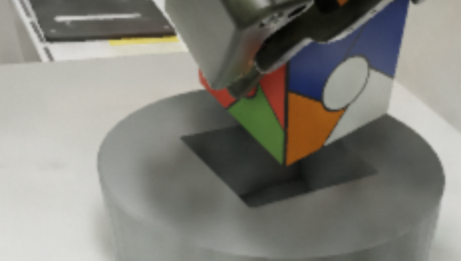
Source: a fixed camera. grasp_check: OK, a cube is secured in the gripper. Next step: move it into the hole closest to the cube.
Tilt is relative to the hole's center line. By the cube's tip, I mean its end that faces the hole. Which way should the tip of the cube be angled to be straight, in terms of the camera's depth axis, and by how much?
Toward the camera, 17°

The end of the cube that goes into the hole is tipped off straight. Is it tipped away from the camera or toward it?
away

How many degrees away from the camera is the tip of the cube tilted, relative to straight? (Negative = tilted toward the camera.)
17°

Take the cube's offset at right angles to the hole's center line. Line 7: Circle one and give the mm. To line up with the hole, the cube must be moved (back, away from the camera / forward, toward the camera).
Forward, toward the camera, 28.3 mm

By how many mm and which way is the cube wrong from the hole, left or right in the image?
6.2 mm right

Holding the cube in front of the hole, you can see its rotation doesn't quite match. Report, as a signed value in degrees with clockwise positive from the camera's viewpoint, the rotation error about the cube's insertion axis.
-8 degrees

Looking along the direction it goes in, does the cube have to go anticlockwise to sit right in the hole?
No
